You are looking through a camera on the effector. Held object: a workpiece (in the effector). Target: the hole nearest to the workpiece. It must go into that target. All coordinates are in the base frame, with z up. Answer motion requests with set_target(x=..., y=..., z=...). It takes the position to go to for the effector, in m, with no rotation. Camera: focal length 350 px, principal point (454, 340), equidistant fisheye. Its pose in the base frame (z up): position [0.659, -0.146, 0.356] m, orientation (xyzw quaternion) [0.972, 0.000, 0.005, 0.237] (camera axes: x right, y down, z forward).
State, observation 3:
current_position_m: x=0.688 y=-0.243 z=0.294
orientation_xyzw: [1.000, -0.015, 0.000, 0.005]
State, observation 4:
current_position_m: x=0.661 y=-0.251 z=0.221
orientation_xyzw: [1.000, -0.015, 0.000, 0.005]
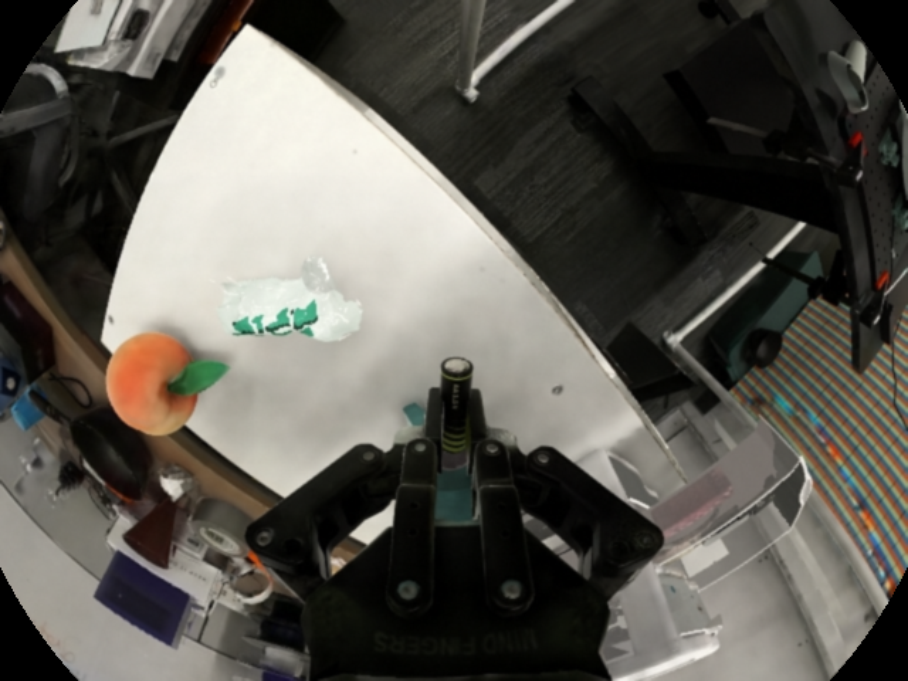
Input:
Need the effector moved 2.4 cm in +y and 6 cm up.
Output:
set_target(x=0.661, y=-0.227, z=0.281)

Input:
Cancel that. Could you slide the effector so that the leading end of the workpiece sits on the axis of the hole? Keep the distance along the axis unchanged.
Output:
set_target(x=0.660, y=-0.251, z=0.218)
